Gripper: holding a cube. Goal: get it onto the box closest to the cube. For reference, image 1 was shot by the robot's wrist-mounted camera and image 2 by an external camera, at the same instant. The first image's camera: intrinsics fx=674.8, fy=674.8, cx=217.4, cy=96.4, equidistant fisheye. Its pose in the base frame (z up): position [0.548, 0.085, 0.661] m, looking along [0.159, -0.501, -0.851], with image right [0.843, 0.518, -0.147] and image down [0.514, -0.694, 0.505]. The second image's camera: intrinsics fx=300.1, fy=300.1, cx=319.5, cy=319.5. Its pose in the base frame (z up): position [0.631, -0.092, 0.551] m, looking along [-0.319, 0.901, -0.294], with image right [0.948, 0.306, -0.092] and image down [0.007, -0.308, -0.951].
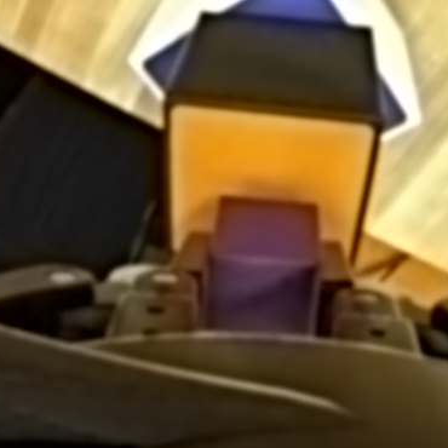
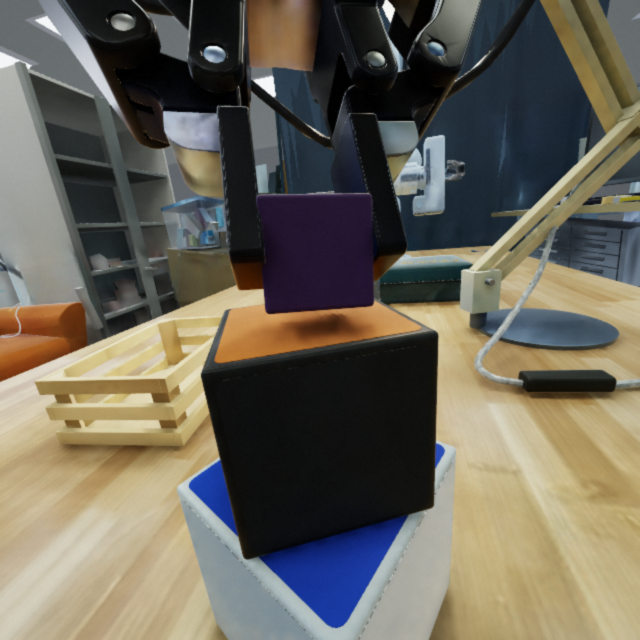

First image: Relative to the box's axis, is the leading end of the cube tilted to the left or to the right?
left
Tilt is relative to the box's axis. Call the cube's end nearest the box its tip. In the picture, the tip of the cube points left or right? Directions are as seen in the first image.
left
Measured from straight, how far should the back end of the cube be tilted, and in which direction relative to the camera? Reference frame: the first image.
6°, away from the camera
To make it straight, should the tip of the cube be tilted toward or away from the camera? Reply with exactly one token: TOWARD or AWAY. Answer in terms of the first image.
TOWARD
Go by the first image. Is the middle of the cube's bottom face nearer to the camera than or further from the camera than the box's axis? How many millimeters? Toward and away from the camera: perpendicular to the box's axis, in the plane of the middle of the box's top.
further, 9.0 mm
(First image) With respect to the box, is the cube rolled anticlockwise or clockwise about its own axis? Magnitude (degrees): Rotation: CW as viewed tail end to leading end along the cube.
clockwise, 2°
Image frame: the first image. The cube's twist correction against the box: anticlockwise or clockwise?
The twist correction is anticlockwise.
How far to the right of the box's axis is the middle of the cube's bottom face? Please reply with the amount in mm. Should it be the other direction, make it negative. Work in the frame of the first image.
1.1
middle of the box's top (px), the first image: [265, 196]
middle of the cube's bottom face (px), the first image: [263, 237]
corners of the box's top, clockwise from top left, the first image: [161, 95], [386, 118], [353, 278], [165, 257]
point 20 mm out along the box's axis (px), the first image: [257, 249]
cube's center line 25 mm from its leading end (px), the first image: [261, 301]
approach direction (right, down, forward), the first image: [0.15, -0.50, 0.85]
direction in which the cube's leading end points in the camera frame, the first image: [0.08, -0.42, 0.91]
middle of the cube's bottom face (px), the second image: [313, 304]
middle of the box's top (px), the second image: [307, 317]
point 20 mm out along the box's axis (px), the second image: [300, 249]
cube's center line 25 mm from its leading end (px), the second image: [308, 205]
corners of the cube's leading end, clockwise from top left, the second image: [265, 302], [347, 296], [375, 306], [265, 315]
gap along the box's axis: 5.9 mm
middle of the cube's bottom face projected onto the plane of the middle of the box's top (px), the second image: [315, 325]
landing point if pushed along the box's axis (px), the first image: [265, 222]
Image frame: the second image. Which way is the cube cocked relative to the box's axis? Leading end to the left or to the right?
left
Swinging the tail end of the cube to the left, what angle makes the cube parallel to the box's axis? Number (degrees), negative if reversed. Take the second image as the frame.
3
